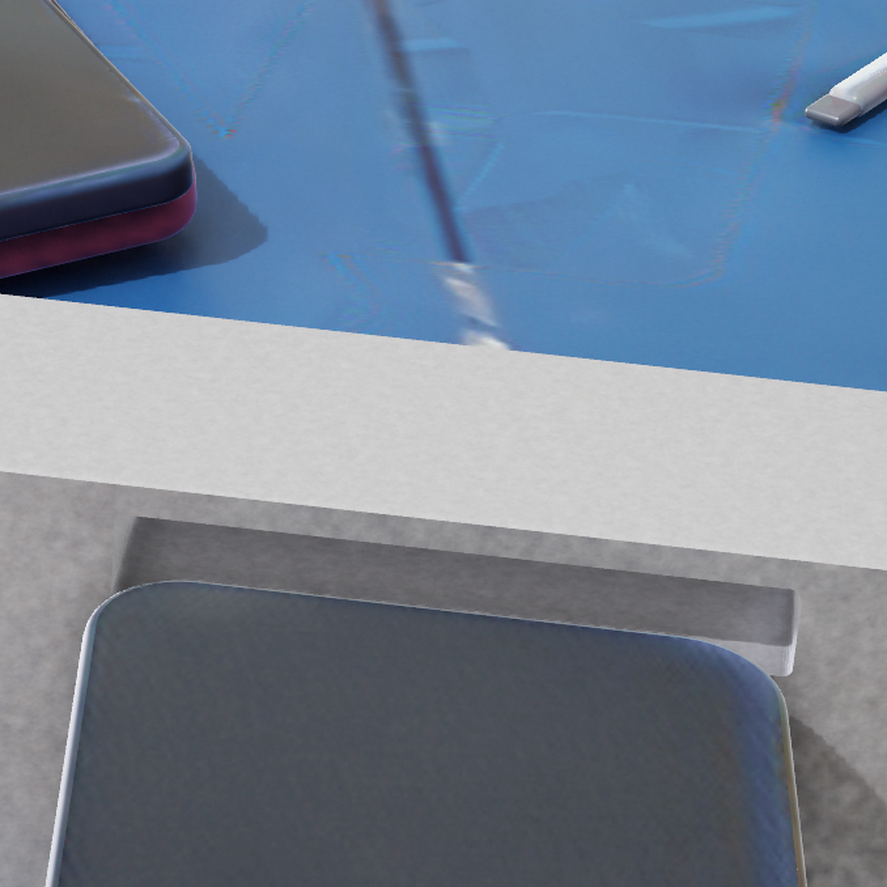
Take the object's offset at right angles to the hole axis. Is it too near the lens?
No

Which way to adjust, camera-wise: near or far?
Near.

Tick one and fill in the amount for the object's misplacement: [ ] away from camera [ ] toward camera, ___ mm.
Away from camera, 1.6 mm

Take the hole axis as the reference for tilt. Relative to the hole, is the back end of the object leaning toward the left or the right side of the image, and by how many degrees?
Toward the right side, 5 degrees

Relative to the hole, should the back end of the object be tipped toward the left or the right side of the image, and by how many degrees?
Toward the left side, 5 degrees

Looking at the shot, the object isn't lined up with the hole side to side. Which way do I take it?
Right

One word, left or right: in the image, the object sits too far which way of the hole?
left

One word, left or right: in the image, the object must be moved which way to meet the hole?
right

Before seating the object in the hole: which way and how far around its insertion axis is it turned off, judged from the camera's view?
clockwise 3°

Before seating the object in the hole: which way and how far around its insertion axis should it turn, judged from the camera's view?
counterclockwise 3°
